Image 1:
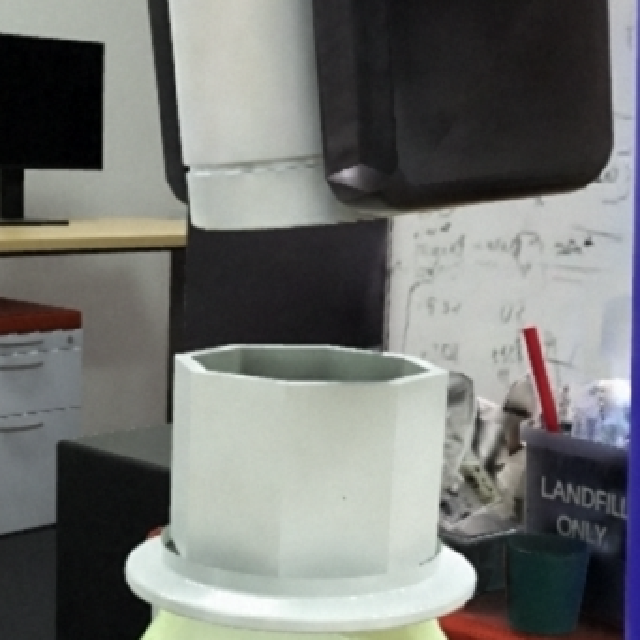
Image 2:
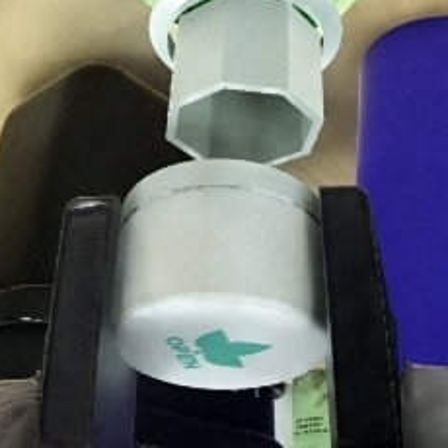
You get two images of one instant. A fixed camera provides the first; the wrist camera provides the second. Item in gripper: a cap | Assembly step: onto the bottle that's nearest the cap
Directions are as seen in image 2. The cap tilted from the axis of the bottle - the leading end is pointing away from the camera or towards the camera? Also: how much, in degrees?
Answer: Away, 8 degrees

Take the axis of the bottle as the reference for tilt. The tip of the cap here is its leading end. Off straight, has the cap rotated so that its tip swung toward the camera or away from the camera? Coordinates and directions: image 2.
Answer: Away from the camera

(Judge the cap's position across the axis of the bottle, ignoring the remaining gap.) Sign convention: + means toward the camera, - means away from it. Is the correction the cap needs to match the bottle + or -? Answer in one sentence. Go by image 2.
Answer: The correction is +.

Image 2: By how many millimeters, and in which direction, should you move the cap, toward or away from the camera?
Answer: 3.4 mm toward the camera

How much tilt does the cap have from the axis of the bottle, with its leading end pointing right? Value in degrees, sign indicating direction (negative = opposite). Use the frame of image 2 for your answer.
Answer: -1

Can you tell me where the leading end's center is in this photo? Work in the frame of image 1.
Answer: (362, 207)

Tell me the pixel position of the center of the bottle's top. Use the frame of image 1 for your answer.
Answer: (309, 363)

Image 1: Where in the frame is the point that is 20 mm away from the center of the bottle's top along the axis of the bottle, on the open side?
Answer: (319, 133)

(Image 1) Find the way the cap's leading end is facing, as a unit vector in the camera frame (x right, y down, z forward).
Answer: [0.11, 0.96, 0.25]

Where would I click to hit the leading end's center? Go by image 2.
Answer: (223, 221)

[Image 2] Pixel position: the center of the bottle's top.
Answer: (242, 130)

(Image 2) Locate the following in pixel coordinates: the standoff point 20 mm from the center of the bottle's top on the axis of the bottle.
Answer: (238, 250)

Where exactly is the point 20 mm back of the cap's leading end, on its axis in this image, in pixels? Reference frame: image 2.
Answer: (220, 346)

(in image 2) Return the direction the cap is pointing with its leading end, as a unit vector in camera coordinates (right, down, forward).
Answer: [-0.01, -0.73, 0.68]

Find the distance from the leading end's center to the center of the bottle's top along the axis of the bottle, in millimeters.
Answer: 13.9 mm

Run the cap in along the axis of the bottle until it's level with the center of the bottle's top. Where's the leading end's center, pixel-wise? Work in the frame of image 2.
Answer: (226, 141)

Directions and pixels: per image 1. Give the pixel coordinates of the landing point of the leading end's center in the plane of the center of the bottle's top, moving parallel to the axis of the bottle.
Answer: (353, 366)

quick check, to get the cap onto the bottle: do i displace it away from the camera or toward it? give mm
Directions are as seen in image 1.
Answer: away from the camera, 0.9 mm

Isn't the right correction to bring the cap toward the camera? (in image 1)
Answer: No
